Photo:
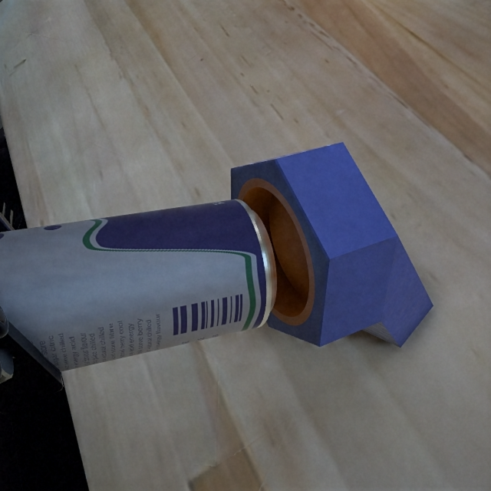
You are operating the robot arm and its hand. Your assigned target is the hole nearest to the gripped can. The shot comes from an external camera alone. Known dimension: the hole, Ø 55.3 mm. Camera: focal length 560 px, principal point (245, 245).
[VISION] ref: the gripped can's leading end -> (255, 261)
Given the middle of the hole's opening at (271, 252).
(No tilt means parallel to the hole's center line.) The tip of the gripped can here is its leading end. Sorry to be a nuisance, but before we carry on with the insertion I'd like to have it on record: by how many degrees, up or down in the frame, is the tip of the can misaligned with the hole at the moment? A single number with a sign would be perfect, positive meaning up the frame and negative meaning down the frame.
-8°

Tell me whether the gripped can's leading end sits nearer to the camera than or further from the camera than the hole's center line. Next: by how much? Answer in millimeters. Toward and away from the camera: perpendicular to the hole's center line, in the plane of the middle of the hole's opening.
further, 3.3 mm

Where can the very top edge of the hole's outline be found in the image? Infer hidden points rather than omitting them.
(250, 189)

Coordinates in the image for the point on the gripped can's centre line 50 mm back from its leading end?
(134, 283)

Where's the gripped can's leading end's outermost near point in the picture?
(275, 254)

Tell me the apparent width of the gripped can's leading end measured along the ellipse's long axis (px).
111 px

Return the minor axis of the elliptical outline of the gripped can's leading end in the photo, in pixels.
38 px

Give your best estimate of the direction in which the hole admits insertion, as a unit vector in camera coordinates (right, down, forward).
[0.88, -0.28, 0.39]

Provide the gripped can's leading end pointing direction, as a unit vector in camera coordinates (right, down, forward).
[0.93, -0.16, 0.33]

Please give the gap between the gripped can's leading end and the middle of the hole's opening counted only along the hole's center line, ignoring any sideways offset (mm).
6.5 mm

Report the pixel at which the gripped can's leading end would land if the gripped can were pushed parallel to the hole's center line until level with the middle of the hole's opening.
(269, 257)
